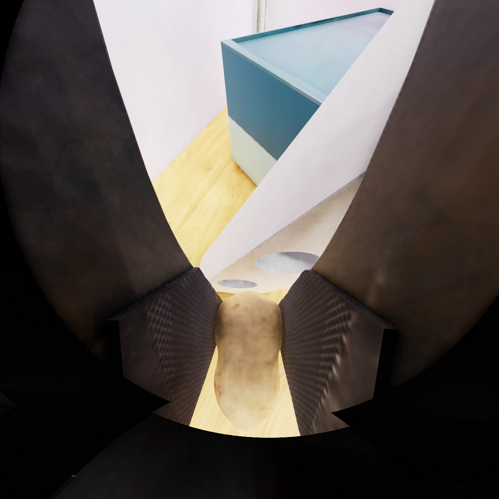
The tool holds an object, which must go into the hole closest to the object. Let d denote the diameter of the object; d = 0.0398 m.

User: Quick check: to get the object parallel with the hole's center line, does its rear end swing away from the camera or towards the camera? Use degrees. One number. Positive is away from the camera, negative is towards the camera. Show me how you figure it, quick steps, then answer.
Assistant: If it were straight, the object would be seen about 81° from end-on
It's seen about 80° from end-on
Its rear end leans 81 - 80 = 1° towards the camera, so its leading end points away from the camera
=> +1
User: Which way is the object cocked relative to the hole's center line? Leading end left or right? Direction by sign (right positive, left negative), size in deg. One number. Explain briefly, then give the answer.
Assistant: Leading end at x=250, y=291
50 mm back along its center line: x=246, y=401
If it were straight, that would be at x=246, y=400
The difference has a component of 0.5 px left
At about 2.14 px/mm, that's 0.5 / 2.14 = 0.2 mm
Its rear end leans asin(0.2 / 50) = 0° that way
=> 0
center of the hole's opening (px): x=287, y=264
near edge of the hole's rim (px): x=291, y=251
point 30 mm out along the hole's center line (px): x=290, y=316
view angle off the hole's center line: 71°
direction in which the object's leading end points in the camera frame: [0.04, -0.91, 0.42]
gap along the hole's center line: 16.9 mm
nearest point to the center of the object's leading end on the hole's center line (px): x=289, y=292
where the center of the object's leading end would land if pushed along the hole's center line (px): x=251, y=264
